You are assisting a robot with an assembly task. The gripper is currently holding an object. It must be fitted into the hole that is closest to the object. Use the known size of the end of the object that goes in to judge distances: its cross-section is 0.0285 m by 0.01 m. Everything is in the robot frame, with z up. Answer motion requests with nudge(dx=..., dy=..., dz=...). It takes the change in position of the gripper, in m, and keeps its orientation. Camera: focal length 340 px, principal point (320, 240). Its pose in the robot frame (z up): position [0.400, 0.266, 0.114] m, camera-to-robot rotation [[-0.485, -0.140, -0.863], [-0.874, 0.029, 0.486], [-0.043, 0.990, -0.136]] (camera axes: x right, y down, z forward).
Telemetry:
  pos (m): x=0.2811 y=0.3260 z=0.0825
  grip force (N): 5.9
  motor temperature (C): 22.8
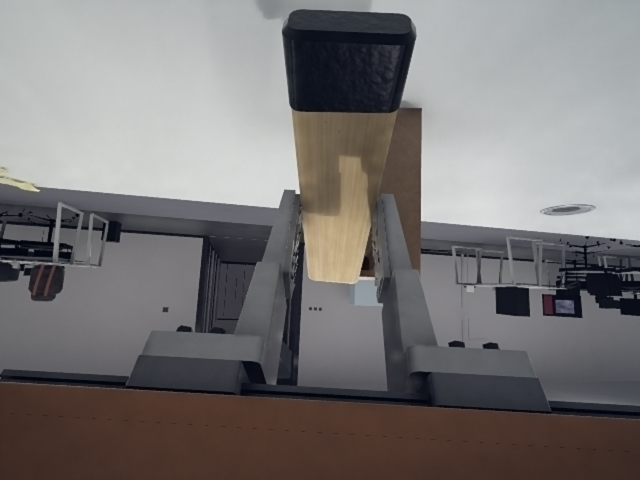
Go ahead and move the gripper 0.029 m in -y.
nudge(dx=0.0000, dy=-0.0290, dz=0.0000)
